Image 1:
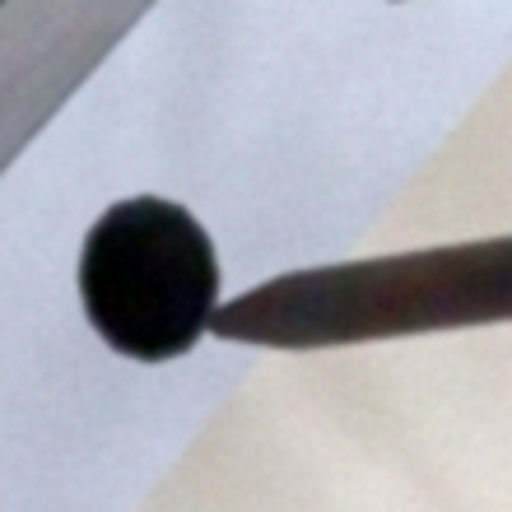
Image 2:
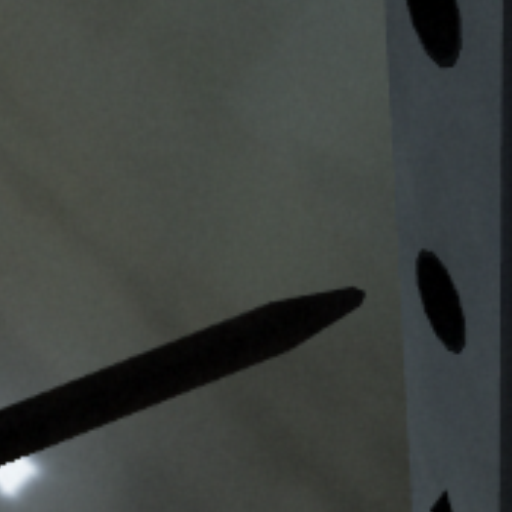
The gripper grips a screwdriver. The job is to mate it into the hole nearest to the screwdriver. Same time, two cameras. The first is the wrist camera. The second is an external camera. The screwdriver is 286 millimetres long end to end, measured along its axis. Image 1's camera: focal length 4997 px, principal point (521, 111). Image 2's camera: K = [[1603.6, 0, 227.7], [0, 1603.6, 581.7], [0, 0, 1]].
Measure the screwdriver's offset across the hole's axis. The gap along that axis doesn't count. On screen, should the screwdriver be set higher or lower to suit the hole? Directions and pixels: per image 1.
higher
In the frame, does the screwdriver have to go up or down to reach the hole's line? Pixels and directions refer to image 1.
It has to go up in the frame.
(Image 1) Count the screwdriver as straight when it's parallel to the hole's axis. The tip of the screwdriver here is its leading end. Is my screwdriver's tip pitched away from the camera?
No.
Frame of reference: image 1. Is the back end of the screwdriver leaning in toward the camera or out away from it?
away
